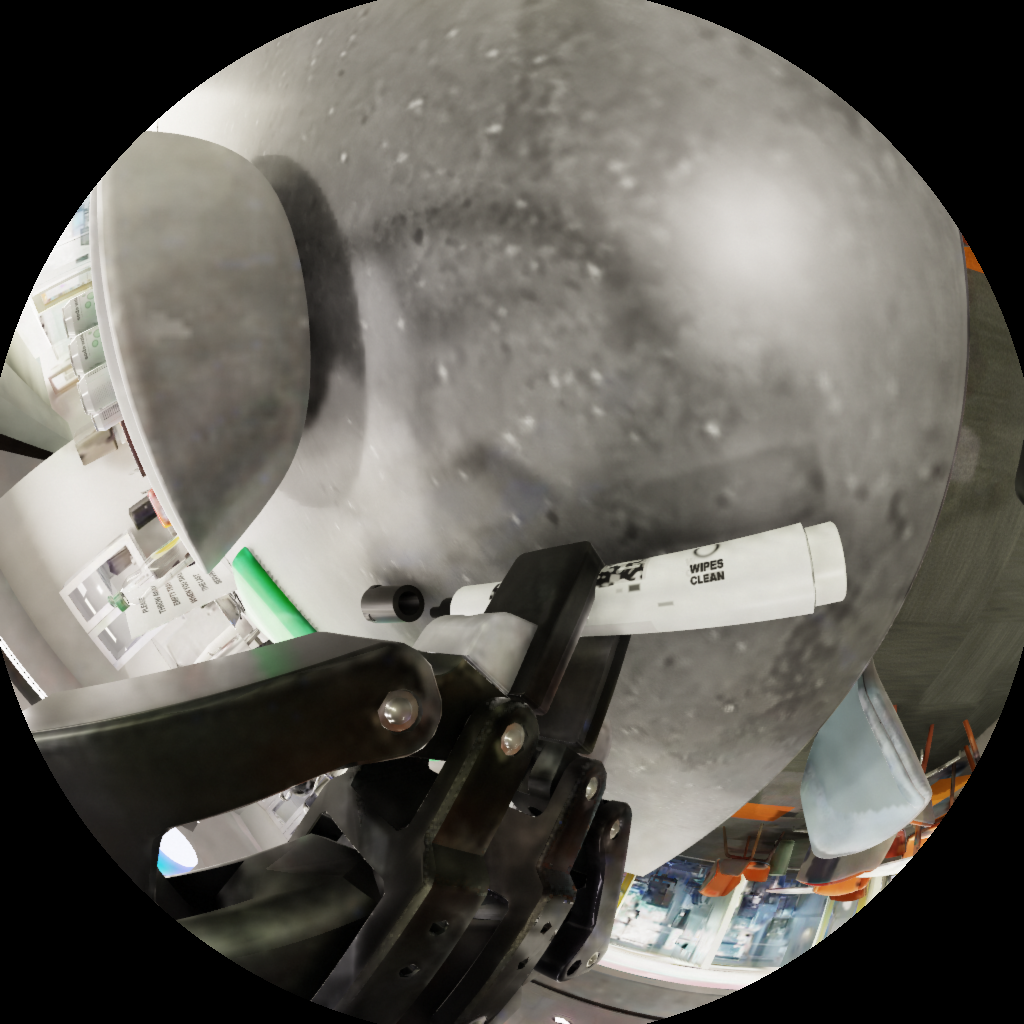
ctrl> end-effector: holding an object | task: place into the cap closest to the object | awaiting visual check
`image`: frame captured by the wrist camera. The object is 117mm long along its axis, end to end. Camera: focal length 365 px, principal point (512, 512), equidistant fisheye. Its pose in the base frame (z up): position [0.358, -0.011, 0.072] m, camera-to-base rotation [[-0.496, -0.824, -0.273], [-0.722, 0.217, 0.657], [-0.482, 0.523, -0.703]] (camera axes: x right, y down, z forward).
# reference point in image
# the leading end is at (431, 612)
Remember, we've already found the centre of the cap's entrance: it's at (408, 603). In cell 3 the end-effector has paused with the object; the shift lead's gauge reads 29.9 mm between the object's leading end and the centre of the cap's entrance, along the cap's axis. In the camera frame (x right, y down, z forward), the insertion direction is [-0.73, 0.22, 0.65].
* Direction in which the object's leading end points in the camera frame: [-0.73, 0.22, 0.64]
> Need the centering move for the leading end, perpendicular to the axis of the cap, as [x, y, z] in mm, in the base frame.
[-2.8, 0.1, -9.4]
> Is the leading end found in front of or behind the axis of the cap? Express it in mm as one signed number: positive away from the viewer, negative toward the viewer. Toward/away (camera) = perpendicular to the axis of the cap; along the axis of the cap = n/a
-9.0
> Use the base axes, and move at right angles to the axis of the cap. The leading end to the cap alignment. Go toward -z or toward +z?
-z
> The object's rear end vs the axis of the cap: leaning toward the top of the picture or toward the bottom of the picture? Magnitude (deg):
0°
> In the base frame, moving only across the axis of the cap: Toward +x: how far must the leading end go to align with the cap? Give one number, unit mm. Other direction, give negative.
-2.8
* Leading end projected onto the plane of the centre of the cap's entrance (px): (390, 613)
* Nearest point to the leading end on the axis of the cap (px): (450, 601)
